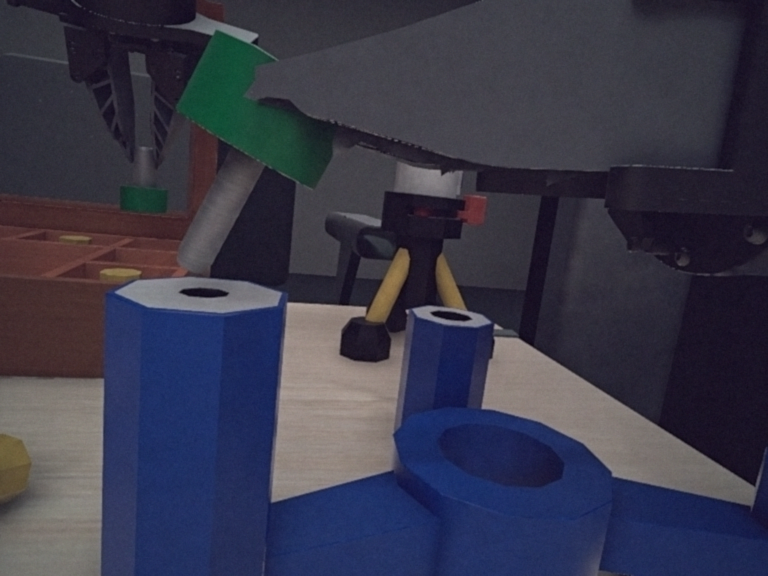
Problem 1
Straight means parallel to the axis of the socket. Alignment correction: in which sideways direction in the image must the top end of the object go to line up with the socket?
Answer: Left
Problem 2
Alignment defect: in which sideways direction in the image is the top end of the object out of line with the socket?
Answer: Right
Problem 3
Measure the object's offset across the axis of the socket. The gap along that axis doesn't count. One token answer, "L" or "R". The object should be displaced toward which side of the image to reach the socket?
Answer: R
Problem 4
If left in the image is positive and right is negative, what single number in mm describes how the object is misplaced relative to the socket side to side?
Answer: +3.4 mm
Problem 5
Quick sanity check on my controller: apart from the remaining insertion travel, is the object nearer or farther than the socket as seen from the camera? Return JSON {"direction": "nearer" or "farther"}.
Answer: {"direction": "nearer"}
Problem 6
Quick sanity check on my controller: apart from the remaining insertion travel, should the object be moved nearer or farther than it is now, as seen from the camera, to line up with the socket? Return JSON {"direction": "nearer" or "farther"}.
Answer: {"direction": "farther"}
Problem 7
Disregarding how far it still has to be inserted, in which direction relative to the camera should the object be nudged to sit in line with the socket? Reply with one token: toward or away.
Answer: away
